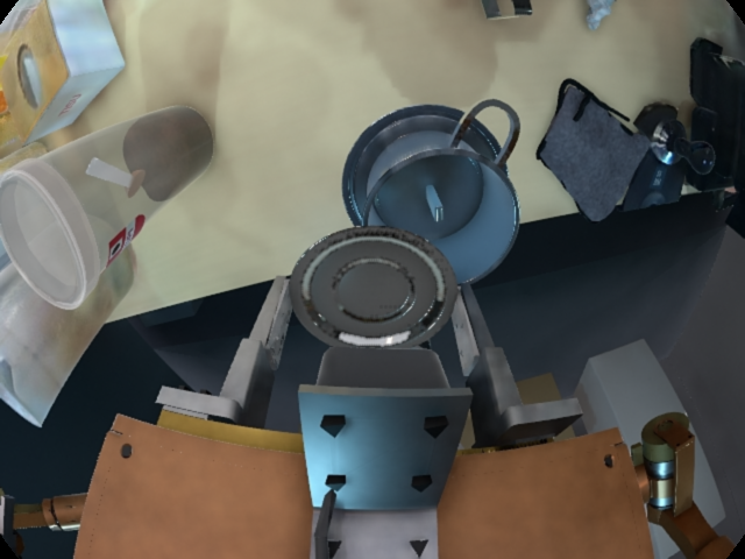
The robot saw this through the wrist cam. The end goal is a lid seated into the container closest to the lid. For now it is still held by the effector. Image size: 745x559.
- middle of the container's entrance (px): x=444, y=228
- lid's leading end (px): x=373, y=290
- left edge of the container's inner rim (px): x=368, y=240
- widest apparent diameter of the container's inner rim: 149 px
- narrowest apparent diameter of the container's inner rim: 130 px
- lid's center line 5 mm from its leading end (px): x=373, y=298
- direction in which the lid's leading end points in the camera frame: [0.01, -0.61, 0.79]
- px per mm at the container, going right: 2.3
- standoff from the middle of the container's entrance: 7.2 mm
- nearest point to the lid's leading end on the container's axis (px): x=447, y=237
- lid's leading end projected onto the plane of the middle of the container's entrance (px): x=373, y=281
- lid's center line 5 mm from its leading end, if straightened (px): x=373, y=298

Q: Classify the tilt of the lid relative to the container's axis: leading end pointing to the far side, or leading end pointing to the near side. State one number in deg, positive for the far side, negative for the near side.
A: 0

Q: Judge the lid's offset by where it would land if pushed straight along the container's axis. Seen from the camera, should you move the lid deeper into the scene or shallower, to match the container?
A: Shallower
